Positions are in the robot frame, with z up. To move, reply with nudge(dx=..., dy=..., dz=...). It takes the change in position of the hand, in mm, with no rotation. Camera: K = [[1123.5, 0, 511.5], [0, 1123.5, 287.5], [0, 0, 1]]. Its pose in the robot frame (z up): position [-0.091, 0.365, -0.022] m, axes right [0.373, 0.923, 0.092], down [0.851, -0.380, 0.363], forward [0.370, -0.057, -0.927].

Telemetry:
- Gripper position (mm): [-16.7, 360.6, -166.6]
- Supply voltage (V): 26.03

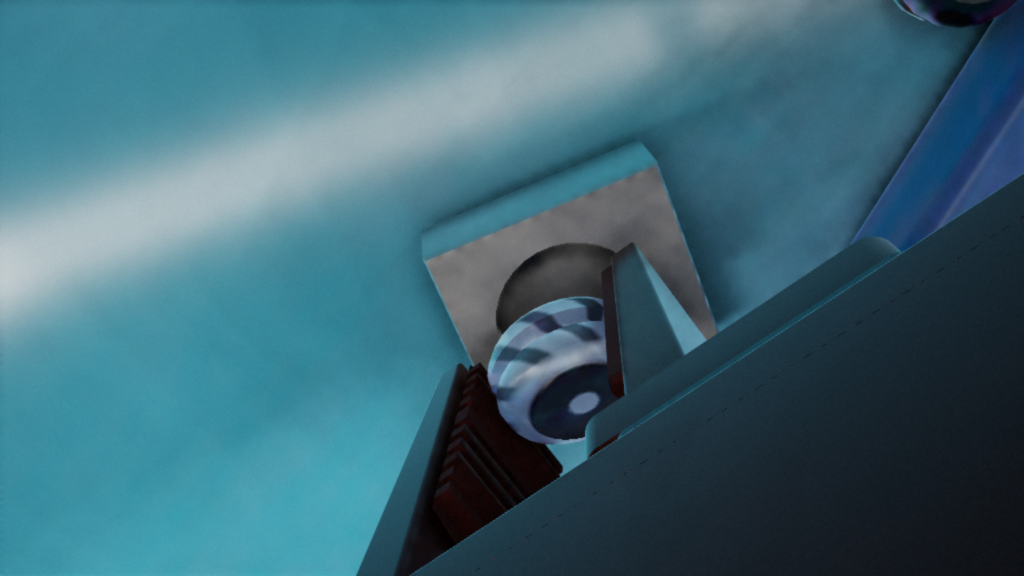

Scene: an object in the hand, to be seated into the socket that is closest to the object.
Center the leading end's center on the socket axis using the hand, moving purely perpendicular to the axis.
nudge(dx=0.9, dy=3.4, dz=0.0)
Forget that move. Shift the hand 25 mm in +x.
nudge(dx=25.0, dy=0.0, dz=0.0)
